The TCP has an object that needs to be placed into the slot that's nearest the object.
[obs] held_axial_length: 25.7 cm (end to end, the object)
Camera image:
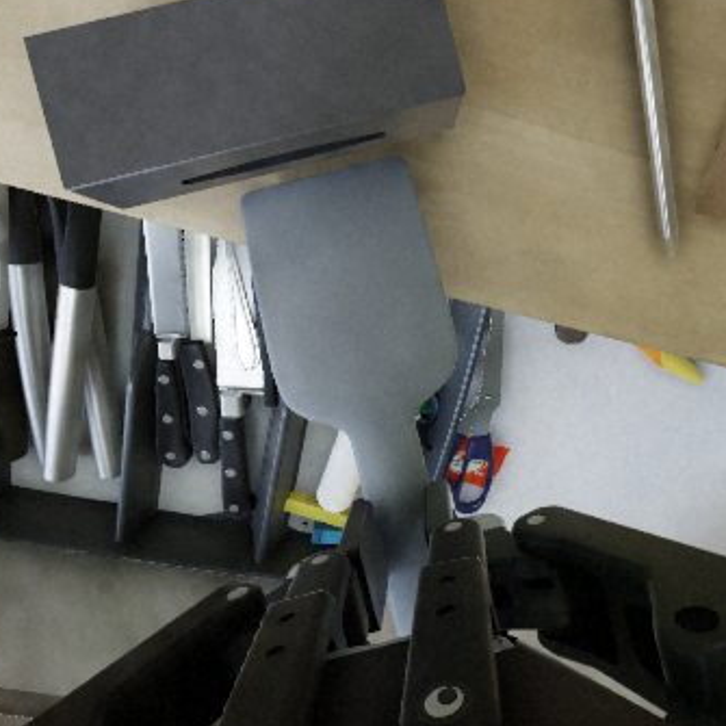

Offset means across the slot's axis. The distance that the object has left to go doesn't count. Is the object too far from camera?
Yes
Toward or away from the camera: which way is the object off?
Away from the camera
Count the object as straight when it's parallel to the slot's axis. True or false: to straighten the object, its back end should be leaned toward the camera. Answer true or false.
false
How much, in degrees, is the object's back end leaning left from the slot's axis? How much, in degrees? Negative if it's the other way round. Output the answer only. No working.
0
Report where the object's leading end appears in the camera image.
[320, 173]
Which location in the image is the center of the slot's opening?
[284, 158]
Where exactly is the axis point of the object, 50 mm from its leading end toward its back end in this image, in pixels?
[358, 326]
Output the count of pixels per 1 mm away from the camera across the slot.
1.1
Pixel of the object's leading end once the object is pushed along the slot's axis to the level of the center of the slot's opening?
[318, 165]
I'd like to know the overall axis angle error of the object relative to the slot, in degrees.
6°
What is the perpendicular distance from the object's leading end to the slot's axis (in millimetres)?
16.9 mm
